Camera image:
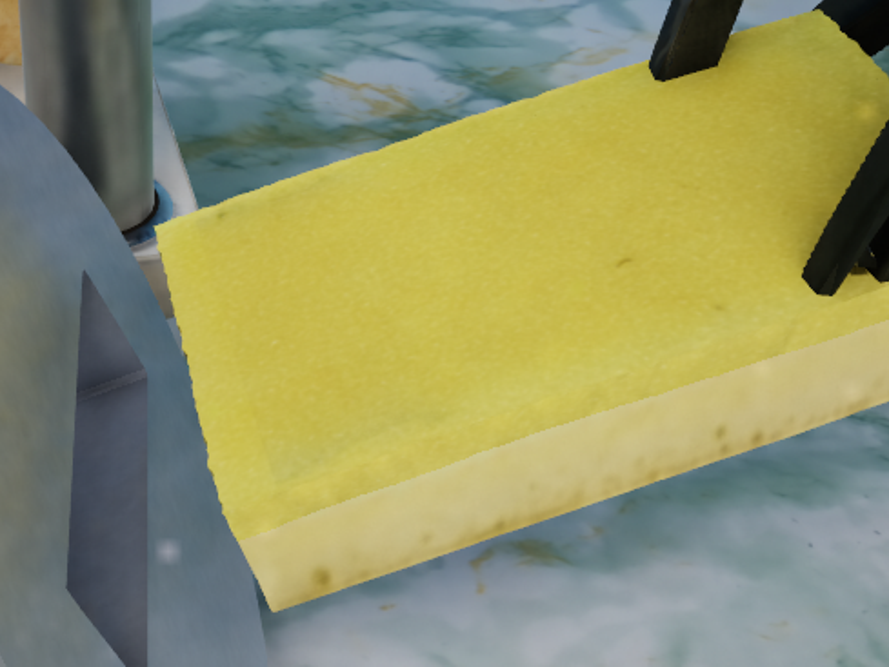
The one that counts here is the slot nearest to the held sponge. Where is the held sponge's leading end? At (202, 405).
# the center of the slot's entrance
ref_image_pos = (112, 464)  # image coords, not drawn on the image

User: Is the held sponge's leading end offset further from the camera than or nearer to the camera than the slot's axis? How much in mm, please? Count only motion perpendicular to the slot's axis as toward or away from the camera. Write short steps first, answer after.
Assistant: Leading end at (202, 405), slot at (112, 464)
Gap along the axis ≈ 16.4 mm
Pushed straight in, it lands at (99, 442)
Its miss has a component of 5.3 px nearer to the camera
Scale that way ≈ 2.15 px/mm
Offset = 5.3 / 2.15 = 2.5 mm
=> nearer, 2.5 mm
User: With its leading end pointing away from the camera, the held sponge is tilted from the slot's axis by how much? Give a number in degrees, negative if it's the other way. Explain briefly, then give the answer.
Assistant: If it were straight, the held sponge would be seen about 76° from end-on
It's seen about 86° from end-on
Its rear end leans 86 - 76 = 10° further from the camera, so its leading end points nearer to the camera
=> -10
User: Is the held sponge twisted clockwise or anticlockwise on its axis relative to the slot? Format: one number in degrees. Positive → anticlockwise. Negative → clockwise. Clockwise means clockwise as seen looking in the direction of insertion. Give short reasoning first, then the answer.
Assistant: Across its leading end, its midline runs from (180, 352) to (223, 456)
Matched to the slot, that would run from (180, 351) to (223, 457)
So it's rolled about 1° anticlockwise
=> 1
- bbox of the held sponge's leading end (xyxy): [151, 225, 262, 619]
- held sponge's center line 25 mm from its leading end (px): (364, 351)
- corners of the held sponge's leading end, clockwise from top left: (151, 225), (191, 326), (262, 619), (217, 512)
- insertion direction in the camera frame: [-0.94, 0.33, 0.09]
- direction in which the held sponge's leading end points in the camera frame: [-0.94, 0.32, -0.09]
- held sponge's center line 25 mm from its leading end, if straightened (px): (362, 349)
